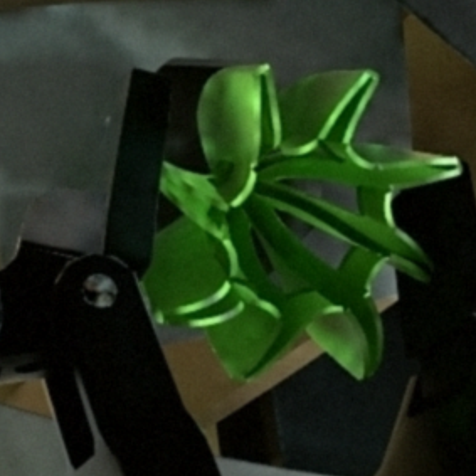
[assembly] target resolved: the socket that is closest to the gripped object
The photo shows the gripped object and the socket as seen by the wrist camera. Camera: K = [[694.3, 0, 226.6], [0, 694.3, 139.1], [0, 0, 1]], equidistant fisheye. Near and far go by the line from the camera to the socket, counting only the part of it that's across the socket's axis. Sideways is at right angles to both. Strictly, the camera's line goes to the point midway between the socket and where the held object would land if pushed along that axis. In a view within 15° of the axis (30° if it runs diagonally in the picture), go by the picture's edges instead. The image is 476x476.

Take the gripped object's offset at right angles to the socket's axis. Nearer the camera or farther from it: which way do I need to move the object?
Nearer the camera.
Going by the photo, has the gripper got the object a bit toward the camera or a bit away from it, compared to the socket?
A bit away from the camera, 2 mm.
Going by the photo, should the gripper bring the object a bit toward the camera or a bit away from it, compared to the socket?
A bit toward the camera, 2 mm.
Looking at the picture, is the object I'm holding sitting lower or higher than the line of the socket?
lower
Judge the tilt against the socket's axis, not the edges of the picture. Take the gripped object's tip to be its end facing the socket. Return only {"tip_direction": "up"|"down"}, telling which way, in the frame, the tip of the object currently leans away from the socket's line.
{"tip_direction": "up"}
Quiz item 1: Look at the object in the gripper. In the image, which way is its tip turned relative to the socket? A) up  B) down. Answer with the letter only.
A
